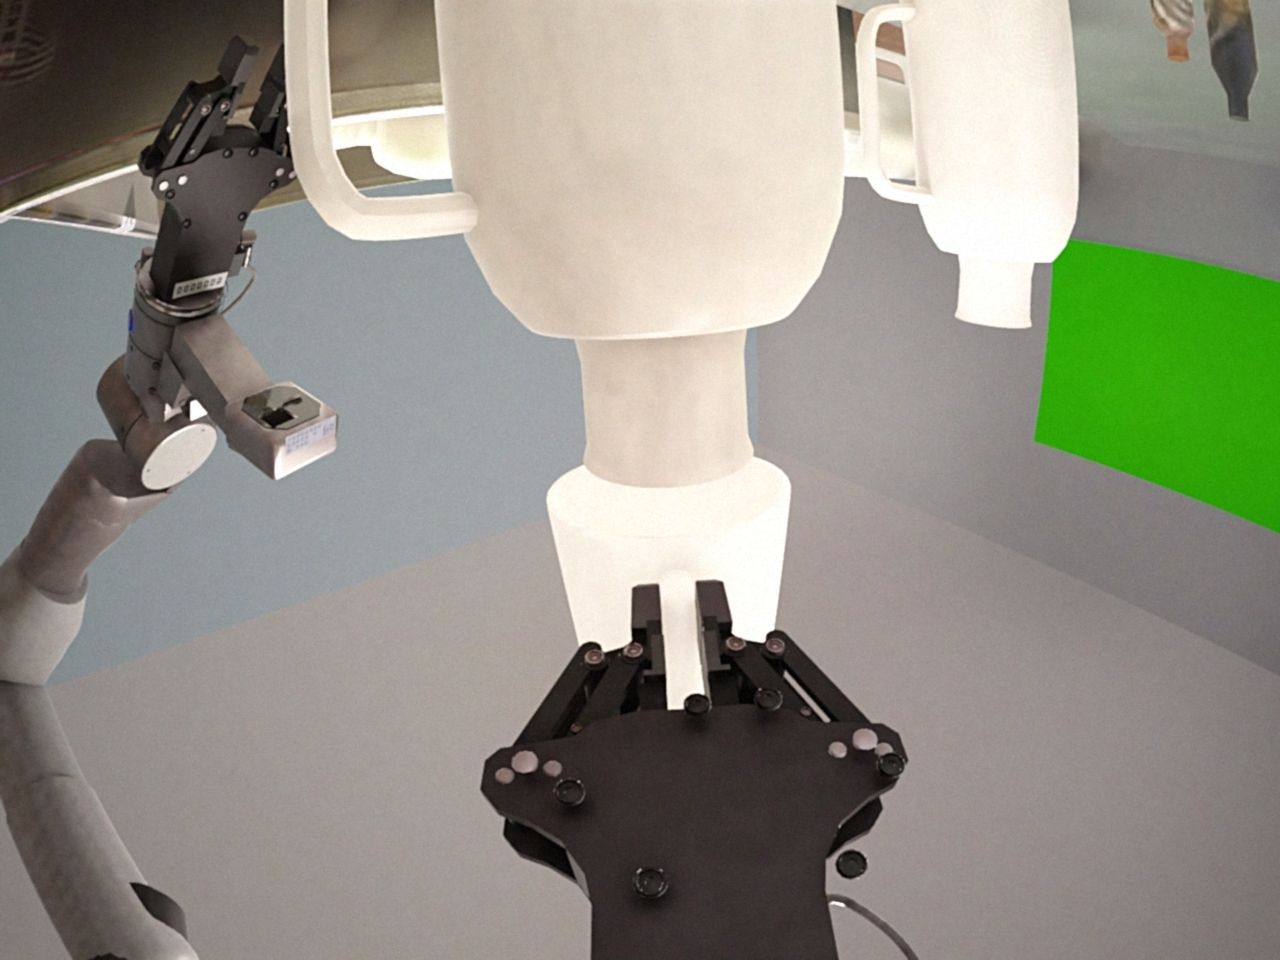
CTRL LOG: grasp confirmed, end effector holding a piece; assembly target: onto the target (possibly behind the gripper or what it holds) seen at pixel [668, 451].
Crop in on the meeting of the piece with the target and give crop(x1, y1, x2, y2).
crop(500, 360, 910, 770)
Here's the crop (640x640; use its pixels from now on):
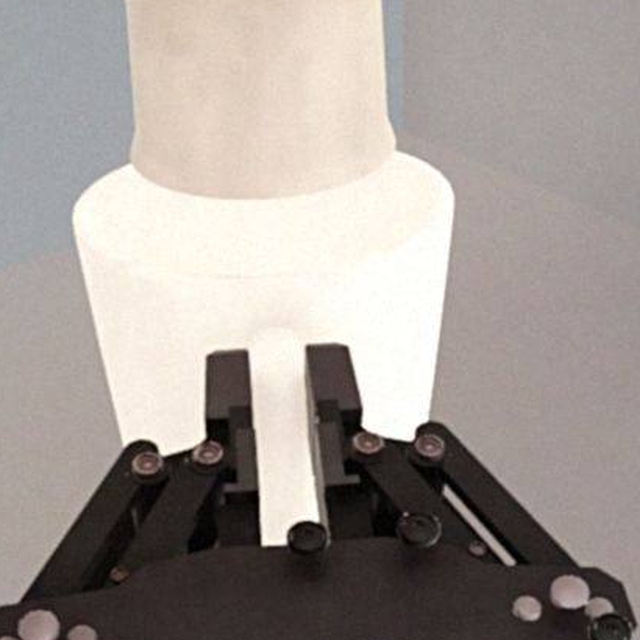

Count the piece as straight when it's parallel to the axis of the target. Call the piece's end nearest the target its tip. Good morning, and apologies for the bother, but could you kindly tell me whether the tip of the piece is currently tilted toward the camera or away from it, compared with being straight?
Away

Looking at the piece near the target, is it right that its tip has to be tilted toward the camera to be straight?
Yes

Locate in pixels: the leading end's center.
[262, 195]

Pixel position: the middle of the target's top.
[262, 143]

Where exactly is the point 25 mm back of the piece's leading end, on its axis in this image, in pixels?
[267, 288]

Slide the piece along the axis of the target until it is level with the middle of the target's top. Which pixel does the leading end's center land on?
[259, 142]

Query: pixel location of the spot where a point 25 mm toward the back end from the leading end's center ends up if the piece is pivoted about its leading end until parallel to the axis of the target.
[267, 284]
